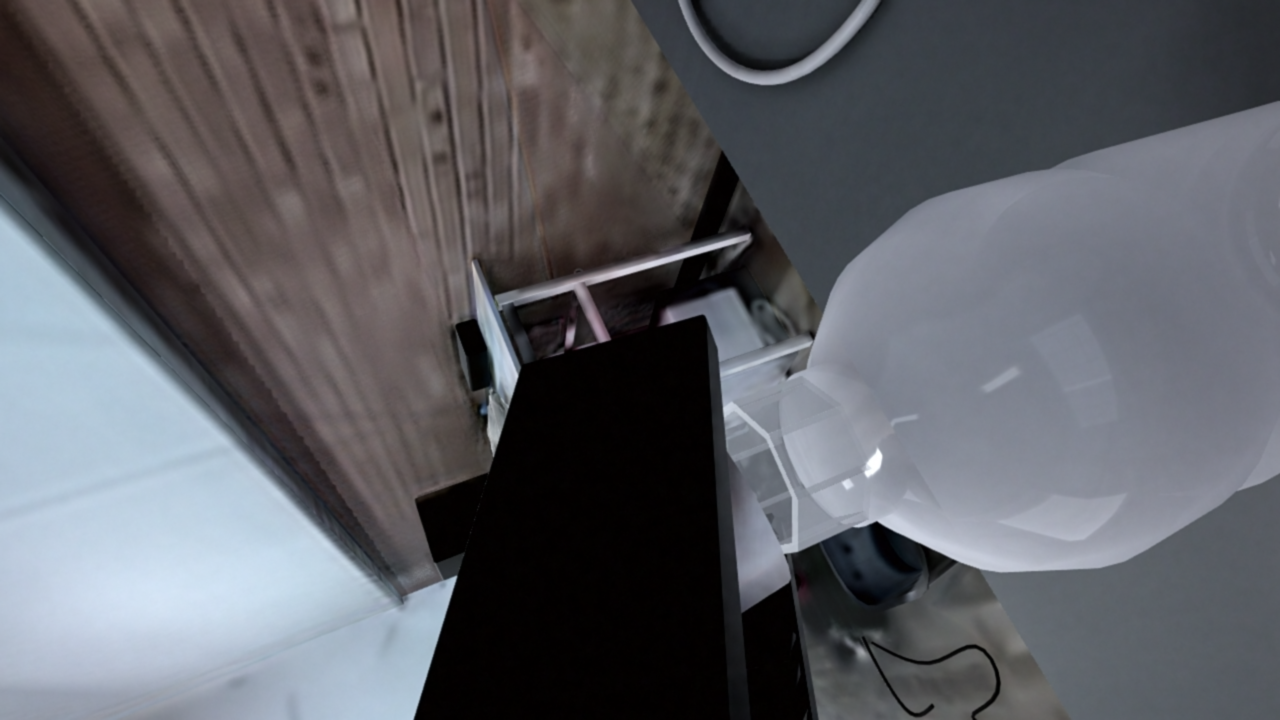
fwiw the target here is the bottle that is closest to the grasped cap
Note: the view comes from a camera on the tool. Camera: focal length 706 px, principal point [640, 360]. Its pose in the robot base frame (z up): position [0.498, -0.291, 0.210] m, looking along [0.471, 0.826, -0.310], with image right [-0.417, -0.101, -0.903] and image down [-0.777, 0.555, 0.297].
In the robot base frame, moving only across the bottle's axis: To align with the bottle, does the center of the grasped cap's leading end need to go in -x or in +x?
+x
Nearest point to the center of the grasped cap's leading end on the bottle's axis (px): [721, 491]
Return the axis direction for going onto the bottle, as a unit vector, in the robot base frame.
[0.00, 0.00, -1.00]
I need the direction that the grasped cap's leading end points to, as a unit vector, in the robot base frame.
[0.07, -0.26, -0.96]
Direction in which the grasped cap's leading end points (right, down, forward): [0.87, -0.48, 0.12]
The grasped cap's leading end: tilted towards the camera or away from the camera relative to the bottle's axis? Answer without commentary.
Towards
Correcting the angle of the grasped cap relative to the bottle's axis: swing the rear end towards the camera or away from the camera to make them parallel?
Towards
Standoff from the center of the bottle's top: 0.6 cm
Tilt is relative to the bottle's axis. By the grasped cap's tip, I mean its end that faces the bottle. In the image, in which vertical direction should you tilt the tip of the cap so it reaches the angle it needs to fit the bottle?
Down
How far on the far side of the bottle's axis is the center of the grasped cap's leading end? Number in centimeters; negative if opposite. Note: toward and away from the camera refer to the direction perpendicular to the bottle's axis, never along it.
-0.4
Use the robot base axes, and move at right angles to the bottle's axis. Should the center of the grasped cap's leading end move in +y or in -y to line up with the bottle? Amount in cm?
+y, 0.4 cm
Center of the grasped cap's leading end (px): [730, 488]
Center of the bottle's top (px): [751, 479]
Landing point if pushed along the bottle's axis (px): [761, 475]
